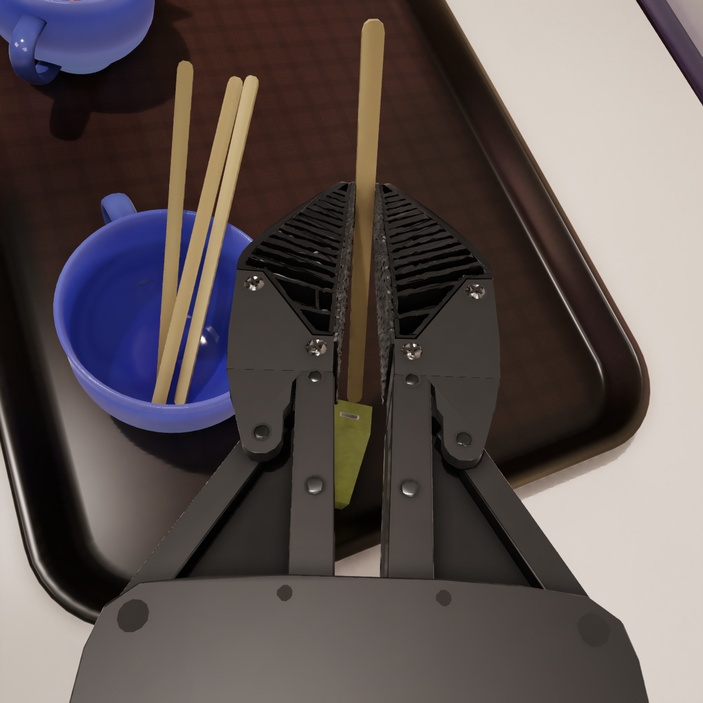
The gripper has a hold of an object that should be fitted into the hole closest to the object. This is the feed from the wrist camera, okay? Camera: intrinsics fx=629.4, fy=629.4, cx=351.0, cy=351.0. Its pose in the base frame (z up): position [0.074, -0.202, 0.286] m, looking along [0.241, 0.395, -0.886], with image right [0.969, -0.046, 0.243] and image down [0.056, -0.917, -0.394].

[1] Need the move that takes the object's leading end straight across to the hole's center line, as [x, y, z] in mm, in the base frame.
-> [-0.2, 0.3, -0.2]
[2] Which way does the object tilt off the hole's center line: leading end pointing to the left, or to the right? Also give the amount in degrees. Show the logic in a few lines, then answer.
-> Leading end at (354, 401)
50 mm back along its center line: (359, 303)
If it were straight, that would be at (383, 294)
The difference has a component of 20.8 px to the left
At about 2.86 px/mm, that's 20.8 / 2.86 = 7.3 mm
Its back end leans asin(7.3 / 50) = 8° that way, so its leading end points to the right
Answer: Right, 8°
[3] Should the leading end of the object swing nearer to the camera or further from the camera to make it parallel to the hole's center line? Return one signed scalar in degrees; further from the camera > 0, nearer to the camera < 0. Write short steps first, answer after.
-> If it were straight, the object would be seen about 51° from end-on
It's seen about 42° from end-on
Its back end leans 51 - 42 = 9° nearer to the camera, so its leading end points further from the camera
Answer: -9
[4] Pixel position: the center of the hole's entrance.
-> (349, 415)
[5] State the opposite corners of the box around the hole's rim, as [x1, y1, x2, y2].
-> [341, 412, 357, 419]
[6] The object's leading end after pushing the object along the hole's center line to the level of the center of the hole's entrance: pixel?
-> (350, 416)
